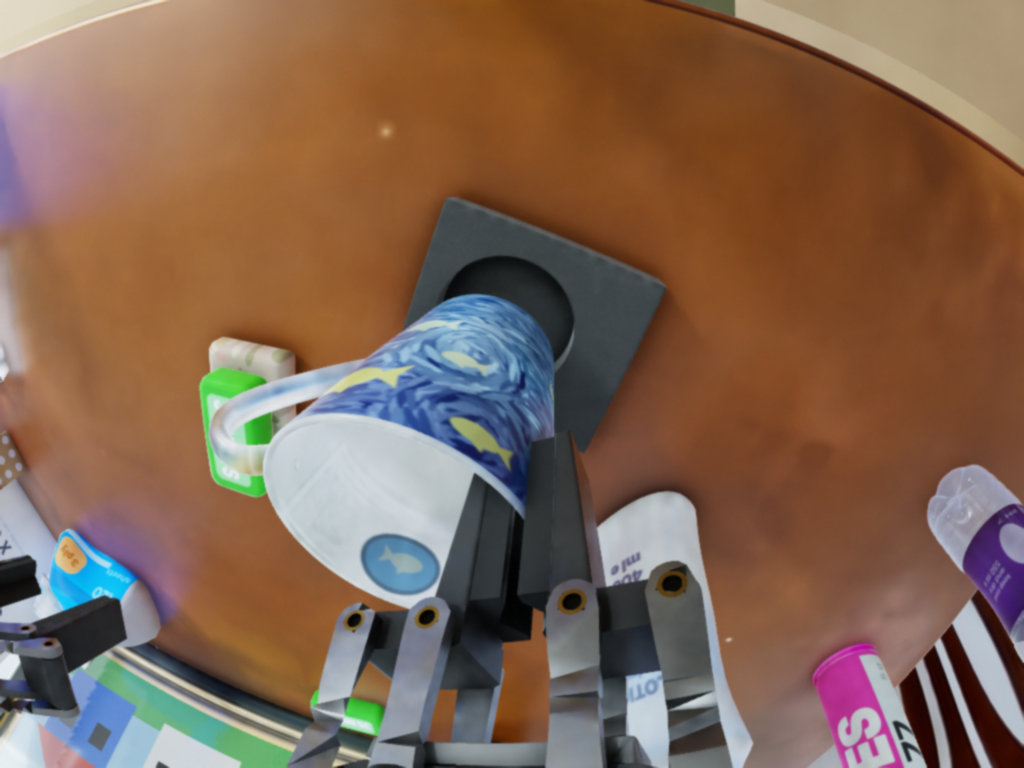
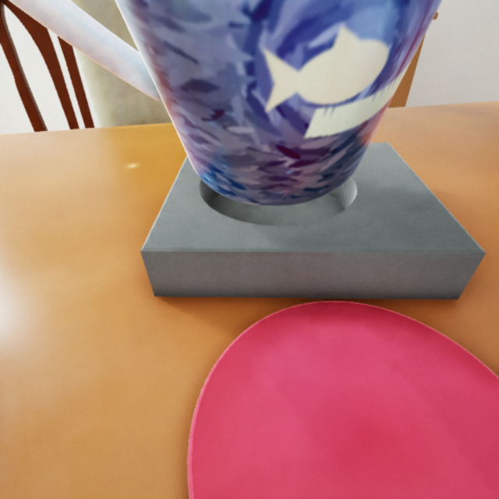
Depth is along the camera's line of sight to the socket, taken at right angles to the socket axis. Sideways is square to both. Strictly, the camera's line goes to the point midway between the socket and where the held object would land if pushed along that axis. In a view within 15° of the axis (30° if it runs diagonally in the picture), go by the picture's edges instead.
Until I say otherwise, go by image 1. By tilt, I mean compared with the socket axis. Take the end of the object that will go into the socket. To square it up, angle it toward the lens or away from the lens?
Away from the lens
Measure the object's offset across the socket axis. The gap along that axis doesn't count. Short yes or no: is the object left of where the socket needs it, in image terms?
Yes
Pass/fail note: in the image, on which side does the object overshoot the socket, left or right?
Left
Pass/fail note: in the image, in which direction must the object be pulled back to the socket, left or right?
Right
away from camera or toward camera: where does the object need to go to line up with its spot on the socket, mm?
toward camera, 10.3 mm
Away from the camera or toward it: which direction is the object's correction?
Toward the camera.
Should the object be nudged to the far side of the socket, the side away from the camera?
No
